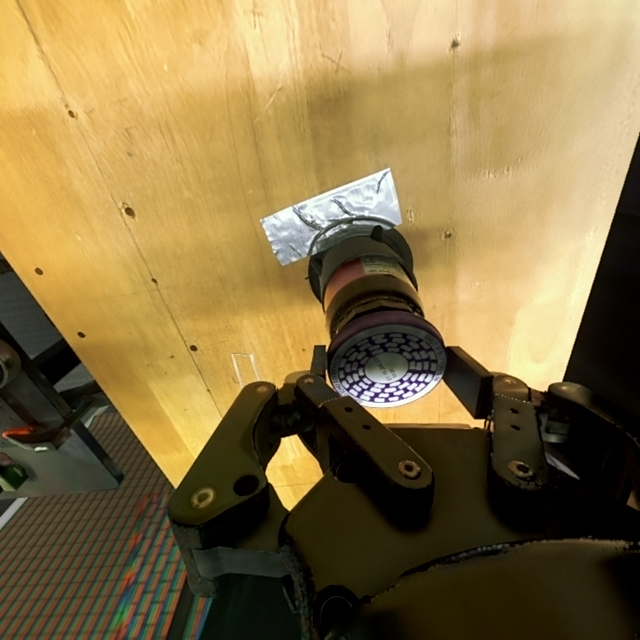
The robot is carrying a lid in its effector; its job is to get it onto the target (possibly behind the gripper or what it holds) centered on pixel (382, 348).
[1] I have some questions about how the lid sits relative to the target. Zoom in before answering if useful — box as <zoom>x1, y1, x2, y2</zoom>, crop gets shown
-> <zoom>280, 230, 460, 410</zoom>
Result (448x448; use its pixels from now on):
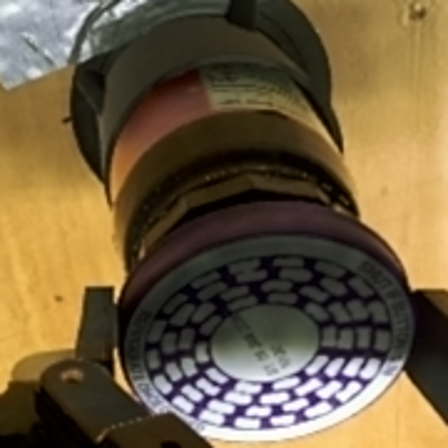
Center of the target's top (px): (254, 295)
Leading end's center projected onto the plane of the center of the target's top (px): (248, 285)

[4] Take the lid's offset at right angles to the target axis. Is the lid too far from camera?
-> No

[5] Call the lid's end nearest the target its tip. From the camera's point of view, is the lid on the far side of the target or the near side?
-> The near side
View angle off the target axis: 37°
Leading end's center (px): (258, 321)
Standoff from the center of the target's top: 15 mm

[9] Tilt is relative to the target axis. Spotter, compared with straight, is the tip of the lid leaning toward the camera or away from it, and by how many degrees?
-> Toward the camera, 5°
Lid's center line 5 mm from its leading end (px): (262, 337)
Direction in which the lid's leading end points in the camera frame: [0.01, -0.57, 0.82]

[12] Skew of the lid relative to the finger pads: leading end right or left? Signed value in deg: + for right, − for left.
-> 0

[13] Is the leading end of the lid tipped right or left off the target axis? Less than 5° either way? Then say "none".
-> none

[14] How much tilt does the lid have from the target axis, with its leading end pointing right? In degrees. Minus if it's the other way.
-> 1
